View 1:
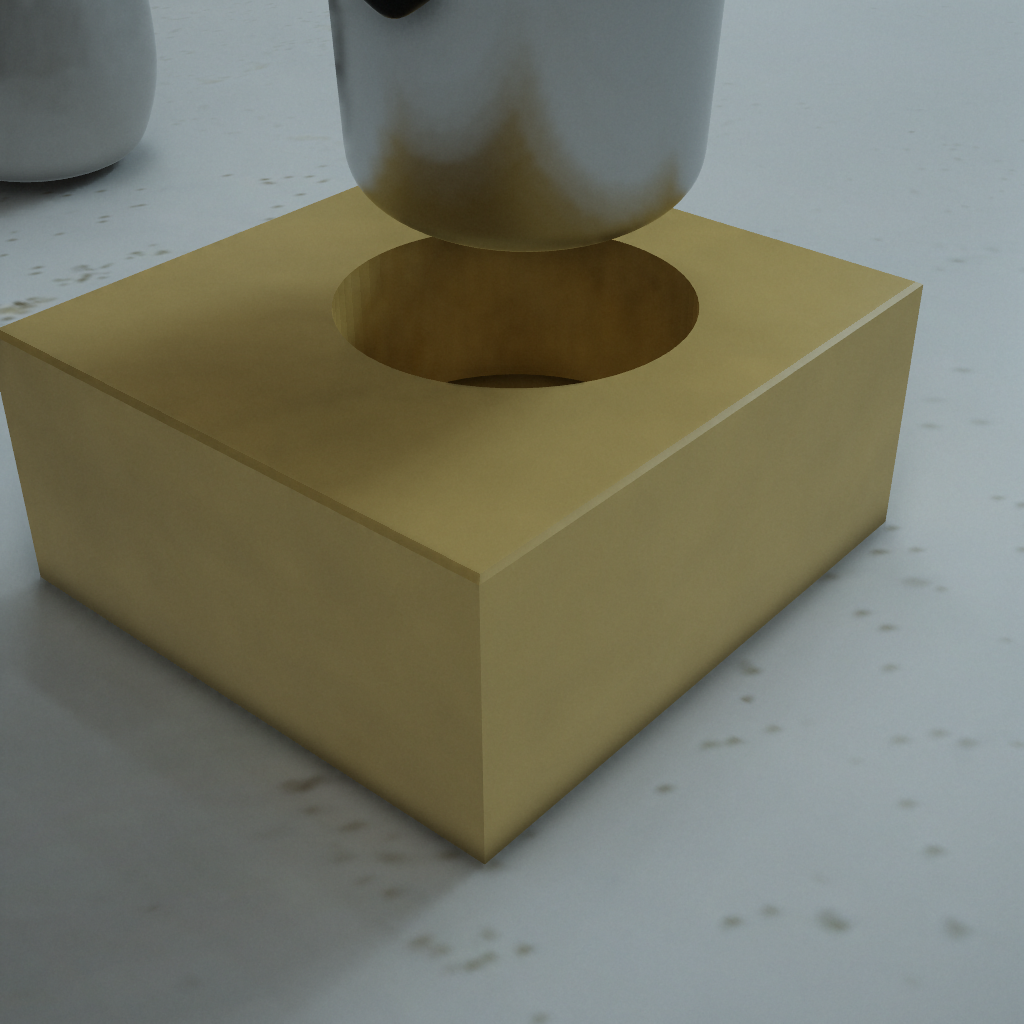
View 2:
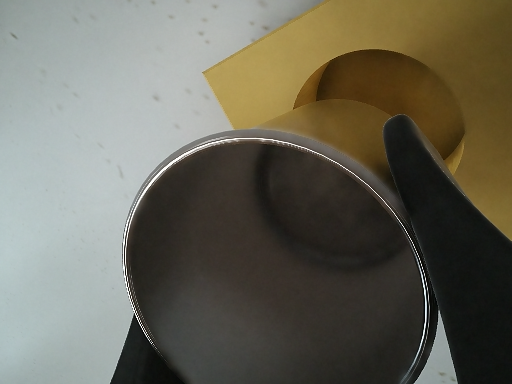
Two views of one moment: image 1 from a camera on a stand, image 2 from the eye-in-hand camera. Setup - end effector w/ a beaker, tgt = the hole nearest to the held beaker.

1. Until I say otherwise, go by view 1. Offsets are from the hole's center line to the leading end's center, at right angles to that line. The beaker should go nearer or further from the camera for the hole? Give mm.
Nearer, 13 mm.

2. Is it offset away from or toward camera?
Away

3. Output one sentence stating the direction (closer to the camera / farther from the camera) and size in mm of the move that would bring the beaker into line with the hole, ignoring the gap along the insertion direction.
Move it 13 mm closer to the camera.

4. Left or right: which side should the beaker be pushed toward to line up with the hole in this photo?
left

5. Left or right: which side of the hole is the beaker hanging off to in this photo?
right

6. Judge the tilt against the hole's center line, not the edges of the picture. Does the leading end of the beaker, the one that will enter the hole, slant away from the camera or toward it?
away

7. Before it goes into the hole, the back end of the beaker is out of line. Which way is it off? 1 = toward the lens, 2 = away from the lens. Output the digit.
1

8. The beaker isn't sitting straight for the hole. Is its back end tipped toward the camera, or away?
Toward
